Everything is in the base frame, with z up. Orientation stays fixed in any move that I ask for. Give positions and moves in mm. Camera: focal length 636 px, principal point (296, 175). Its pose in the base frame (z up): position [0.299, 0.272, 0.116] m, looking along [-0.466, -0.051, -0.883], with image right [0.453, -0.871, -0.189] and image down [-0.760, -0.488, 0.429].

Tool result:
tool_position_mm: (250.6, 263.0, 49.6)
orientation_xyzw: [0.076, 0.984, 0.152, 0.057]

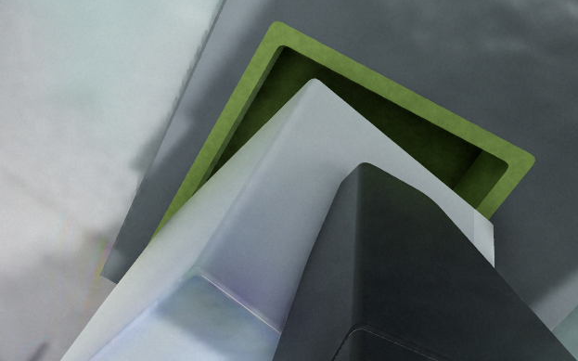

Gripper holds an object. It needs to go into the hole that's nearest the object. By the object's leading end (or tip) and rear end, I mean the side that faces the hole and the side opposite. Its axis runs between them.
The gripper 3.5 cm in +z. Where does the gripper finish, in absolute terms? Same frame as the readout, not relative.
(250.6, 263.0, 84.6)
